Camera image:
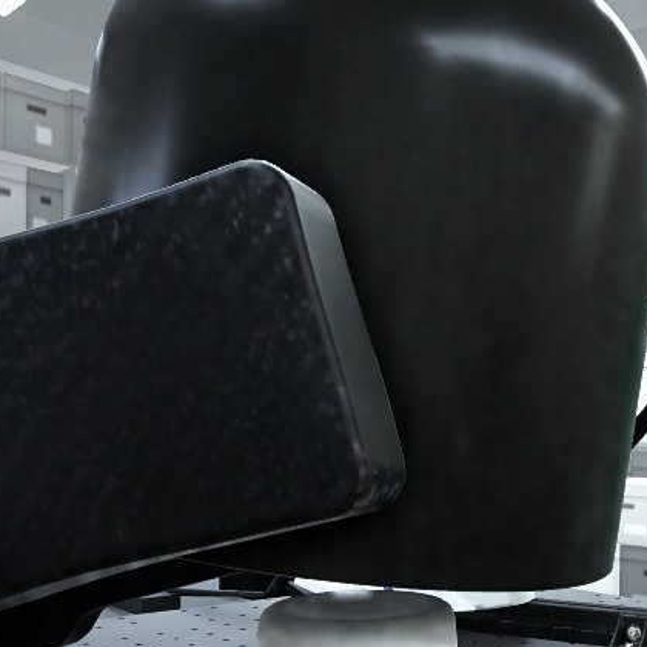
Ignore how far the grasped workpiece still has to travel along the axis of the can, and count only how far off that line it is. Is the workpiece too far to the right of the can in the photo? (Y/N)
N
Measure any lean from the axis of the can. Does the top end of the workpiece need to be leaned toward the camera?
No
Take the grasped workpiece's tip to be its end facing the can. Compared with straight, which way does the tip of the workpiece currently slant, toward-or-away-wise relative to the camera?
Away from the camera
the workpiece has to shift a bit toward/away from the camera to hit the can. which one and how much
toward, 8 mm
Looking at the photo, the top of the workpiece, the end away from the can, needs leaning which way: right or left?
left
